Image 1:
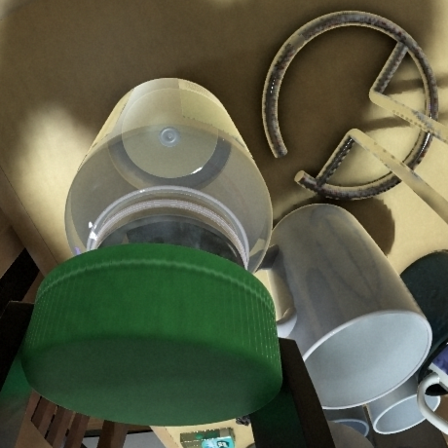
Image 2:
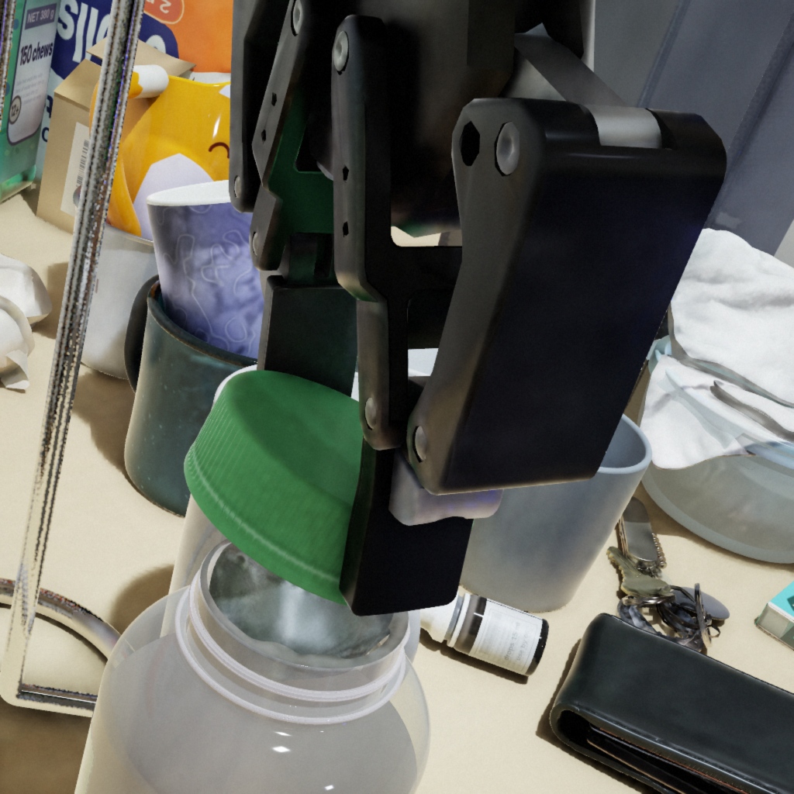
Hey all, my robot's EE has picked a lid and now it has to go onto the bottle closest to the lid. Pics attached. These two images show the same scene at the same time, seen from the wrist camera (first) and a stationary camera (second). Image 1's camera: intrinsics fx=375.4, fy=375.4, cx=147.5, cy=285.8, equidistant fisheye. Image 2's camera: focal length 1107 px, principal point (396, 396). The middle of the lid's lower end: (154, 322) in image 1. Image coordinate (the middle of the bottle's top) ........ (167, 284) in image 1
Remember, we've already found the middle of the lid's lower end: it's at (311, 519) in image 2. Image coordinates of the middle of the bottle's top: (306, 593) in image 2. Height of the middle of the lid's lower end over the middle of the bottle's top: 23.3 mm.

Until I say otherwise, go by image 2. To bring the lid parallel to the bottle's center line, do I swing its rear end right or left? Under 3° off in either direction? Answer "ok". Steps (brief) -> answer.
Leading end at (311, 519)
10 mm back along its center line: (333, 481)
If it were straight, that would be at (323, 480)
The difference has a component of 10.1 px right
At about 4.83 px/mm, that's 10.1 / 4.83 = 2.1 mm
Its rear end leans asin(2.1 / 10) = 12° that way, so its leading end points left
Final answer: Left

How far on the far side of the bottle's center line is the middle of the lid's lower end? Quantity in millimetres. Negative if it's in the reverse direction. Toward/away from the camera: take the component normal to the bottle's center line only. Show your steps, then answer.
Image 2: leading end at (311, 519), bottle at (306, 593)
Image 1: leading end at (154, 322), bottle at (167, 284)
Let g be the gap along the axis, d the offset away from image 2's camera, and s the offset to the right in image 2
s ≈ -3.8 mm
In image 2 it looks 14.7 mm out along the axis: 0.8 g + 0.6 d + 0.01 s = 14.7
In image 1 it looks -2.9 mm across the axis (right is positive): 0.79 d - 0.62 s = -2.9
Solving: g = 23.4 mm, d = -6.7 mm
Final answer: -6.7

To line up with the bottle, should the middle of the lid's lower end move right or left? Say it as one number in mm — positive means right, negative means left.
3.8

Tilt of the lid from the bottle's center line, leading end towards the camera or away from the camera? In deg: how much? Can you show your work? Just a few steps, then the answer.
If it were straight, the lid would be seen about 57° from end-on
It's seen about 66° from end-on
Its rear end leans 66 - 57 = 9° away from the camera, so its leading end points towards the camera
Final answer: Towards, 9°
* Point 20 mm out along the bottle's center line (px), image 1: (166, 332)
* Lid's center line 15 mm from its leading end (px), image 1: (150, 379)
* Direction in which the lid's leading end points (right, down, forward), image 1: [0.07, -0.81, 0.58]
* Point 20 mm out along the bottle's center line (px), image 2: (329, 521)
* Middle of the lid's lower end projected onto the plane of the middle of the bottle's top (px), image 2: (284, 605)
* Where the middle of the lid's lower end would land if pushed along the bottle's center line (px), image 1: (157, 265)

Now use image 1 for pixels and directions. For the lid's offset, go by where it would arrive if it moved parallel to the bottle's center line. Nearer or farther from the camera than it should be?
nearer

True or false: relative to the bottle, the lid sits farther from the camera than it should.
False
